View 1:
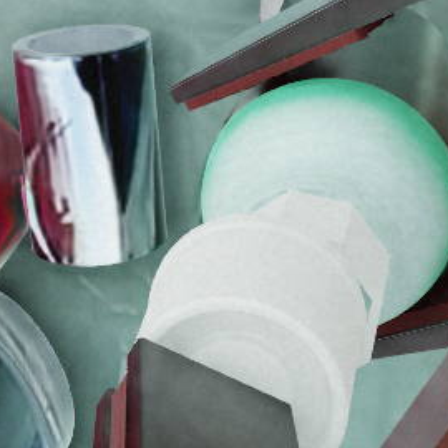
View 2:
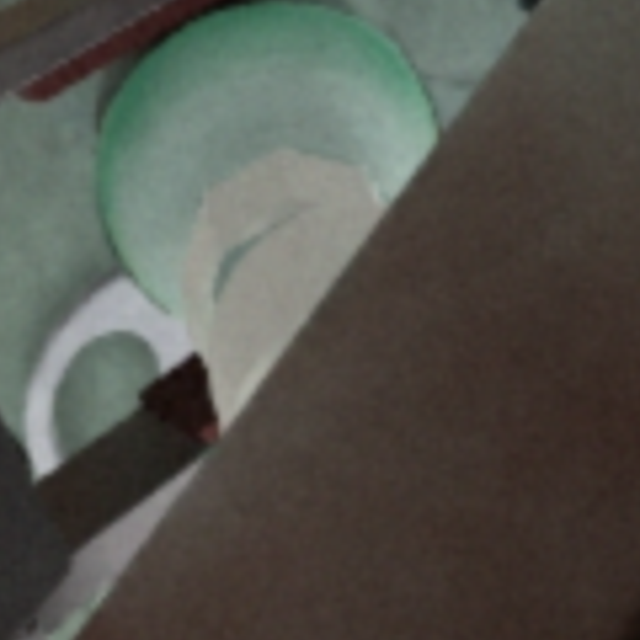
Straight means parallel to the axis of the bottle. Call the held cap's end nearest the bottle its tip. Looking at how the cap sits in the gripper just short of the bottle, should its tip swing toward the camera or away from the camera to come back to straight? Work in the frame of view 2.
Its tip should swing 4° toward the camera.
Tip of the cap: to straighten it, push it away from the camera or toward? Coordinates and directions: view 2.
Toward
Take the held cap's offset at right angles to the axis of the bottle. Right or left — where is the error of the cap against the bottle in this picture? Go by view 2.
Right
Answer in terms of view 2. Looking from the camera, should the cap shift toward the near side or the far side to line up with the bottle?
Near side
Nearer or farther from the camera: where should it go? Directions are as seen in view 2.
nearer
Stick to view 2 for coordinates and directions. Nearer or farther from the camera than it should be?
farther
